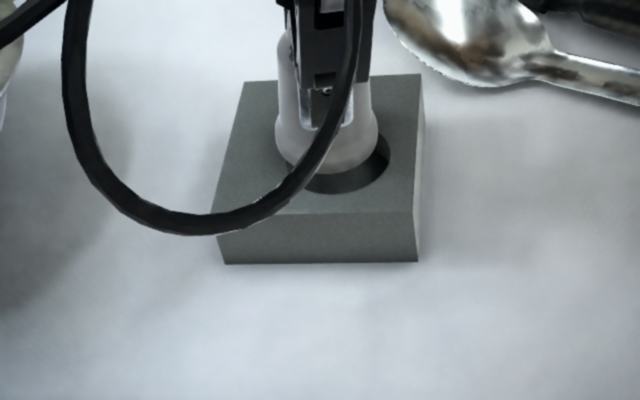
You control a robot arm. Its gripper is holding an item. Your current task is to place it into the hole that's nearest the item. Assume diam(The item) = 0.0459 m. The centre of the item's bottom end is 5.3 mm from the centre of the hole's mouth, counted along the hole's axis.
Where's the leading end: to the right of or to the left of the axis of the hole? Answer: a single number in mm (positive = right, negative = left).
-3
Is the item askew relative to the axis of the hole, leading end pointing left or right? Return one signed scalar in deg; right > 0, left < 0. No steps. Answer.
-5
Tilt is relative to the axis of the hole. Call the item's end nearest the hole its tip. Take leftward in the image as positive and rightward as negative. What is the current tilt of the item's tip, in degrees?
5°
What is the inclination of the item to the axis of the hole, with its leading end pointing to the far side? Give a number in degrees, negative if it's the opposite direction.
6
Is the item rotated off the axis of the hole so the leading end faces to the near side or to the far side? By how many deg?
far side, 6 degrees
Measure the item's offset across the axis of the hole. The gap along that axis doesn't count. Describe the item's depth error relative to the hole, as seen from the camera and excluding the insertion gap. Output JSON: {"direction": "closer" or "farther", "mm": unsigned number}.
{"direction": "farther", "mm": 9}
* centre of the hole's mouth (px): x=337, y=157
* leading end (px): x=326, y=137
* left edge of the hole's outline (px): x=285, y=167
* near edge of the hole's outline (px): x=344, y=193
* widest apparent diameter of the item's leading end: 102 px
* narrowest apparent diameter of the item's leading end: 73 px
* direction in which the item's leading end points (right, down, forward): [0.04, 0.64, 0.76]
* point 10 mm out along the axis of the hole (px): x=334, y=140
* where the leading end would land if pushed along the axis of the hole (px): x=328, y=146
